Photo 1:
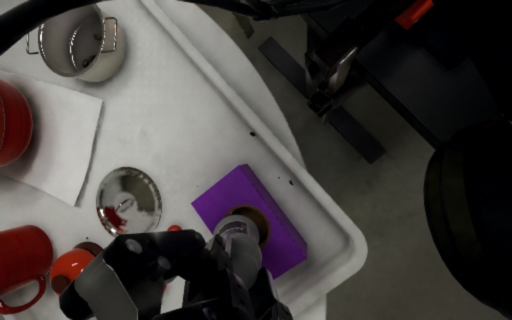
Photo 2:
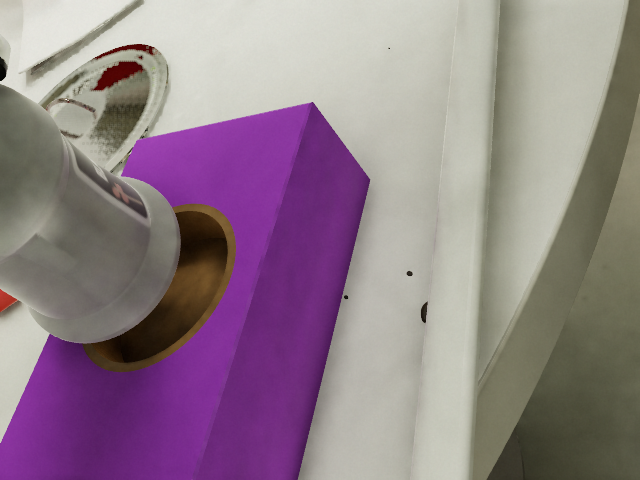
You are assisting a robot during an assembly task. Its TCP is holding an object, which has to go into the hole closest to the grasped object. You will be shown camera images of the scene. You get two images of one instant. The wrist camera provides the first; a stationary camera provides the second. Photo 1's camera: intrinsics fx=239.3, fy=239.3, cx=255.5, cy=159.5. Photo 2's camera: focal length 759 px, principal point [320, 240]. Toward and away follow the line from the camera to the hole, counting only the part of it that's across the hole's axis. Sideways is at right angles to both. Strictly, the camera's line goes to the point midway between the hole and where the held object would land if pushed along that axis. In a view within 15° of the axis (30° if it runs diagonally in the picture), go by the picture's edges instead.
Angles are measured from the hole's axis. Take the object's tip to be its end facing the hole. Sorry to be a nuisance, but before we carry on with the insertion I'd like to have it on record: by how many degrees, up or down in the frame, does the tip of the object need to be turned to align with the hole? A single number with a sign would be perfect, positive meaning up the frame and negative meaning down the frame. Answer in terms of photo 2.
-3°

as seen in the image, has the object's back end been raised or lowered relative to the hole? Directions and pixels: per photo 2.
it's been lowered.

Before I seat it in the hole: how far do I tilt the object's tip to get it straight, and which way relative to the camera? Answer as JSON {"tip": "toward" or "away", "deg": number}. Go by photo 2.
{"tip": "toward", "deg": 17}

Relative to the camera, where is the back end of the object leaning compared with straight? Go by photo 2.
Toward the camera

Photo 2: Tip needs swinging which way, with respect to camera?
Toward the camera.

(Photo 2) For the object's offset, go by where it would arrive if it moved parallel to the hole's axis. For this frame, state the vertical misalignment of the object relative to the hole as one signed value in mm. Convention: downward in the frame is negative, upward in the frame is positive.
-3.3 mm

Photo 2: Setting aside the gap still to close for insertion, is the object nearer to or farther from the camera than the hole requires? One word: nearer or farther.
farther

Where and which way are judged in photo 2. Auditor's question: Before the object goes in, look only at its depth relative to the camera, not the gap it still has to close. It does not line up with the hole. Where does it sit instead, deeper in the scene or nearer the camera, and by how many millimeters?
Deeper in the scene, 7.2 mm

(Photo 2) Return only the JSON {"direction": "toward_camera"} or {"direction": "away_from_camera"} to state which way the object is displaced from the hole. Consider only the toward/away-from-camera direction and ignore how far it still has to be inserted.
{"direction": "away_from_camera"}
